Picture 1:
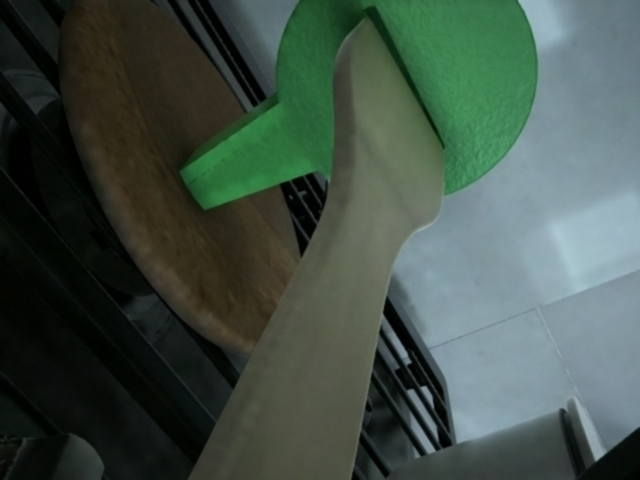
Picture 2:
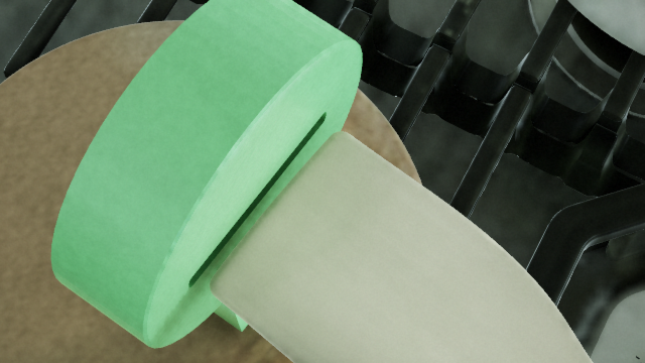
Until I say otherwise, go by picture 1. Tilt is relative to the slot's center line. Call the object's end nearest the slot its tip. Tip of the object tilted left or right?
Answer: Right
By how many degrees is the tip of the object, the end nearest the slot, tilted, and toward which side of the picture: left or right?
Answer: 6° to the right
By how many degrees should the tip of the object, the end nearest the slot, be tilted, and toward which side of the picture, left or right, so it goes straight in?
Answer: 6° to the left
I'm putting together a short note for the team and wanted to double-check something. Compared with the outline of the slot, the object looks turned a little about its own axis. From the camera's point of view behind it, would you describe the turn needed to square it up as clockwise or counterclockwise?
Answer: Clockwise
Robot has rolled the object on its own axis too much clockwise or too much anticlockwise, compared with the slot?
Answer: anticlockwise
